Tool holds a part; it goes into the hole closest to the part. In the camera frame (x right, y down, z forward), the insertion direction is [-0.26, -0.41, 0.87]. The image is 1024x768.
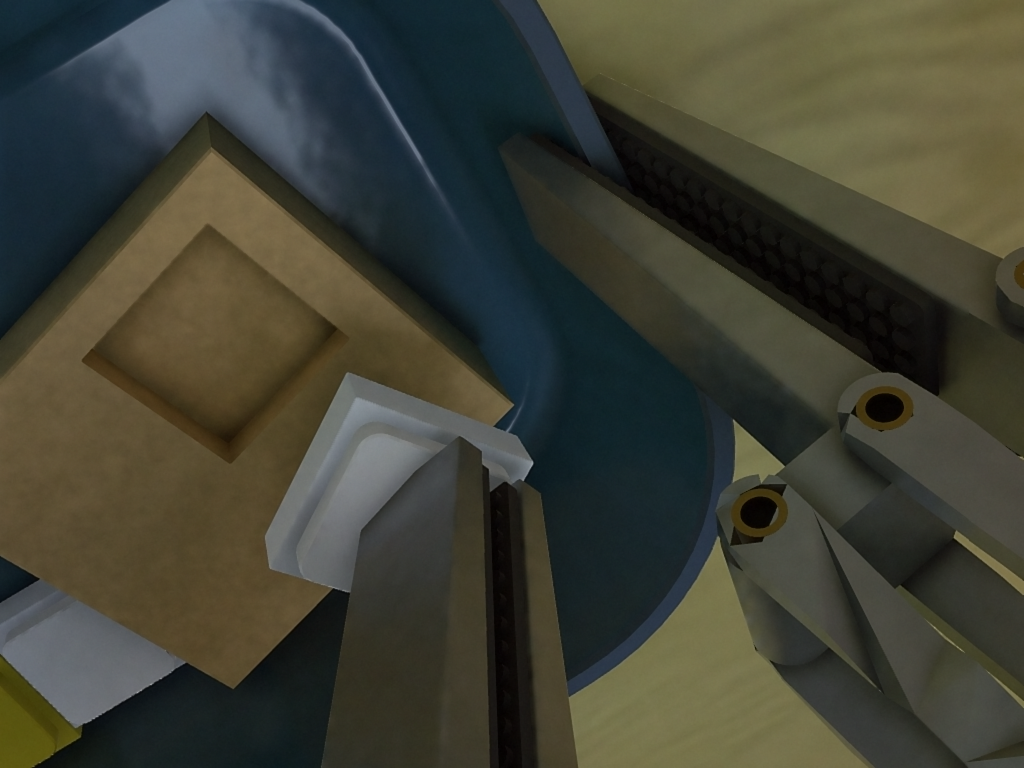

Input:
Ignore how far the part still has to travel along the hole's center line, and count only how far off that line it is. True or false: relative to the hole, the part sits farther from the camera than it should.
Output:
True
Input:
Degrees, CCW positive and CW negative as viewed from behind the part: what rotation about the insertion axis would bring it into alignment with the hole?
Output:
-17°
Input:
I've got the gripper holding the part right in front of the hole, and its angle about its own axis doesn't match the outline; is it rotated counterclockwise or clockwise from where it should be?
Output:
It's rotated 17° counterclockwise from where it should be.
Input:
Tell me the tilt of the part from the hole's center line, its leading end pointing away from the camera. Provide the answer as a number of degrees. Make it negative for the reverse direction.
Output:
0
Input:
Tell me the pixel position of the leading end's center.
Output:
(392, 485)
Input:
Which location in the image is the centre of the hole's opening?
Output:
(219, 349)
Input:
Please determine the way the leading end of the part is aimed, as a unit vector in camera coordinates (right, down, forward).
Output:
[-0.27, -0.40, 0.87]
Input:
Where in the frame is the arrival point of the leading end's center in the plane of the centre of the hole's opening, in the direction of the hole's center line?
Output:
(363, 401)
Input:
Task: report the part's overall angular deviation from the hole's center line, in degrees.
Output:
1°
